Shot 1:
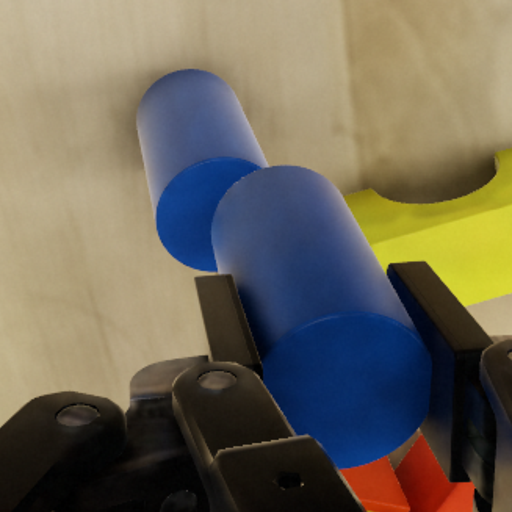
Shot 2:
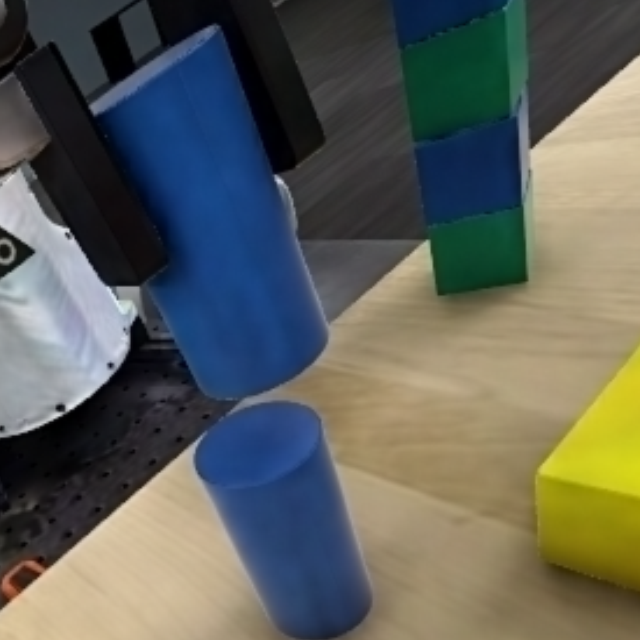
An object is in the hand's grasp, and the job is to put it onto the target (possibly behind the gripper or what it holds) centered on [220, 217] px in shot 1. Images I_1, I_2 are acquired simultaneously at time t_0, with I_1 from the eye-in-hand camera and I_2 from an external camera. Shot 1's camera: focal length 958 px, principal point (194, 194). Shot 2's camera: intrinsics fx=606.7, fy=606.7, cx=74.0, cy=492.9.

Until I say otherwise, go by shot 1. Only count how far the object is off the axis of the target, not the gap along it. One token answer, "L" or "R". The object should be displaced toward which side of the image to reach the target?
L
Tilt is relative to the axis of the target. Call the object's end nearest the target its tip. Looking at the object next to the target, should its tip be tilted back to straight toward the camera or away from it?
Its tip should be tilted back toward the camera.
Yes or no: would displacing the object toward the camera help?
No
